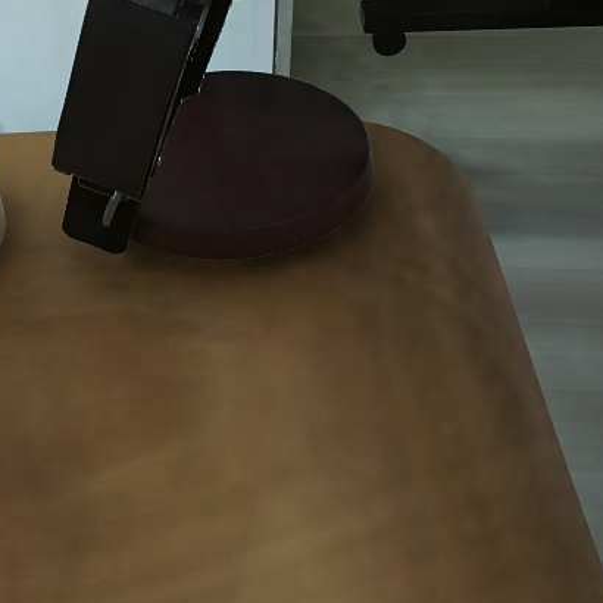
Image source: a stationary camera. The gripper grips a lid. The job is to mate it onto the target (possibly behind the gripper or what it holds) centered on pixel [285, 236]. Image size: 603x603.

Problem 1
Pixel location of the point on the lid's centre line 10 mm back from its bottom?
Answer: [227, 150]
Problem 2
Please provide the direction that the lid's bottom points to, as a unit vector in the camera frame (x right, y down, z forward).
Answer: [0.09, 0.75, 0.65]
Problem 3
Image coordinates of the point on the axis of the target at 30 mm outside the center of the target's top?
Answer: [288, 165]
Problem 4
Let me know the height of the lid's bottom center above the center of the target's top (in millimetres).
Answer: 3.8
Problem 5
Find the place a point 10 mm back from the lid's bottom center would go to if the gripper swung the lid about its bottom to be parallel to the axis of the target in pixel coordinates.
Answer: [228, 150]
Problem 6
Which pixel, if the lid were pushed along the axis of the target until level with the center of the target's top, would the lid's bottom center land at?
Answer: [228, 181]
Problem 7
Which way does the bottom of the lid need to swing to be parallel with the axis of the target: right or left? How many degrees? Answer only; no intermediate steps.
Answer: 2 degrees left
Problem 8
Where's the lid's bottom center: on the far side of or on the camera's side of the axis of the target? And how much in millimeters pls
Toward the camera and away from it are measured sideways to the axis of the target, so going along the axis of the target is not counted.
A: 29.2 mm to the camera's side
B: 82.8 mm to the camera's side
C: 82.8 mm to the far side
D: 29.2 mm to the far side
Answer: D
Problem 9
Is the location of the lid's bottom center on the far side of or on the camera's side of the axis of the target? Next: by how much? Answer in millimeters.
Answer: 29.2 mm to the far side
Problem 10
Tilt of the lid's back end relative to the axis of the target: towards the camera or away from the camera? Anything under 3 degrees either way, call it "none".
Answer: none
